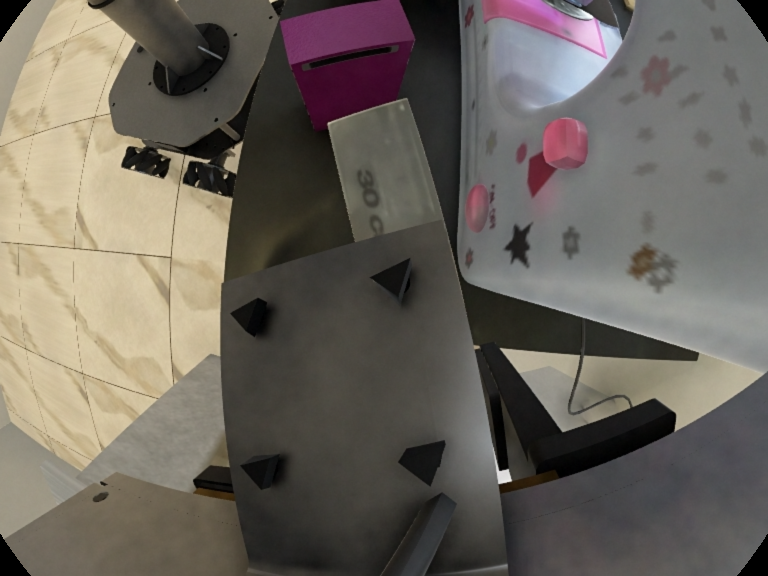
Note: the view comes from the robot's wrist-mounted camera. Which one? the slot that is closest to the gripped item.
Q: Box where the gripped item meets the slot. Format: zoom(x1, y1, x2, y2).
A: zoom(200, 10, 440, 250)
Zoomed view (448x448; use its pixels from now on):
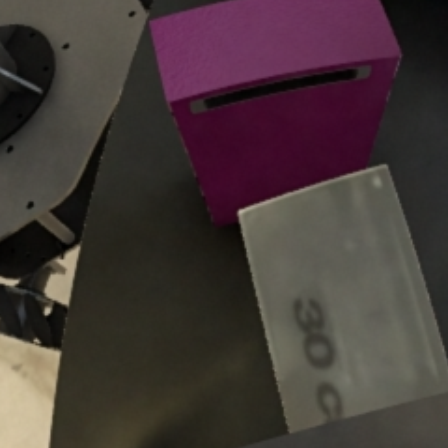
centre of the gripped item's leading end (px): (311, 186)
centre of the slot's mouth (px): (281, 86)
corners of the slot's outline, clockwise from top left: (202, 99), (358, 67), (356, 78), (205, 110)
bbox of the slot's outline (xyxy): [202, 67, 358, 110]
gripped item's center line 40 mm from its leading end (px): (353, 343)
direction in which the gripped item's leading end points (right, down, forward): [-0.24, -0.97, -0.04]
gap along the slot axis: 32.4 mm
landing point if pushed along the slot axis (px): (278, 79)
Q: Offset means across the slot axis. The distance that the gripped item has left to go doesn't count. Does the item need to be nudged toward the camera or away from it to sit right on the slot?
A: Away from it
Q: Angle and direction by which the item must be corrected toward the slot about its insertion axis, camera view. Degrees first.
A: 14° clockwise
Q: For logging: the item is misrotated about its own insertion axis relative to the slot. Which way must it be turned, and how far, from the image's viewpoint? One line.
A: clockwise 14 degrees
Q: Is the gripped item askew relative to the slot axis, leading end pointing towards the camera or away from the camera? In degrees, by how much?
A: away, 7°
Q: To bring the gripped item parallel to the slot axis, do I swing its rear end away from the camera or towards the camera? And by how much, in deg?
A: away, 7°
